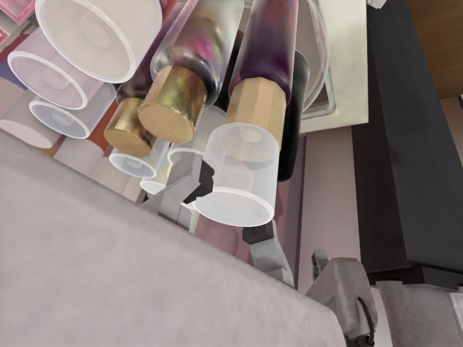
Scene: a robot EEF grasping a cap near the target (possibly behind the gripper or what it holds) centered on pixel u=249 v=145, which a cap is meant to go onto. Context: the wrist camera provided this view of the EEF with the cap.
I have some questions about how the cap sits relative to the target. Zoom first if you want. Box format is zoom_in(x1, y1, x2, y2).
zoom_in(170, 100, 310, 240)
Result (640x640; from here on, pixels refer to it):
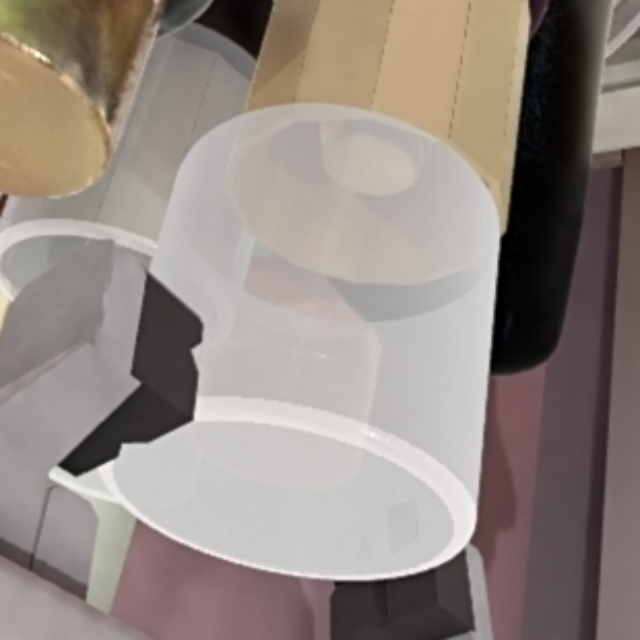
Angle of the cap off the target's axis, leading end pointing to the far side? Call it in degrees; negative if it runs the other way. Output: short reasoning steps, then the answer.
If it were straight, the cap would be seen about 56° from end-on
It's seen about 51° from end-on
Its rear end leans 56 - 51 = 5° to the near side, so its leading end points to the far side
Final answer: 5
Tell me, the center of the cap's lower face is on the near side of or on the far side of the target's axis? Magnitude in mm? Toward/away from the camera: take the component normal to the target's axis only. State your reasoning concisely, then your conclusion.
Leading end at [333, 225], target at [361, 208]
Gap along the axis ≈ 3.8 mm
Pushed straight on, it lands at [338, 205]
Its miss has a component of 1.1 px to the far side
Scale that way ≈ 3.88 px/mm
Offset = 1.1 / 3.88 = 0.3 mm
Final answer: 0.3 mm to the far side
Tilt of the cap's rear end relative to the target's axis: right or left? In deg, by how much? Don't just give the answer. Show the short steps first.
Leading end at [333, 225]
30 mm back along its center line: [299, 397]
If it were straight, that would be at [295, 405]
The difference has a component of 2.7 px right
At about 7.42 px/mm, that's 2.7 / 7.42 = 0.4 mm
Its rear end leans asin(0.4 / 30) = 1° that way, so its leading end points left
Final answer: 1 degree right
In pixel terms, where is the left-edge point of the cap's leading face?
[174, 195]
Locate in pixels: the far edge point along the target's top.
[345, 281]
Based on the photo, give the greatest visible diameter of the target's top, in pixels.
284
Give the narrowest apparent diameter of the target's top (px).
167
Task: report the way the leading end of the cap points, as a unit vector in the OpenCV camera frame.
[0.18, -0.82, 0.54]
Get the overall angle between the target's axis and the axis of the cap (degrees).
5
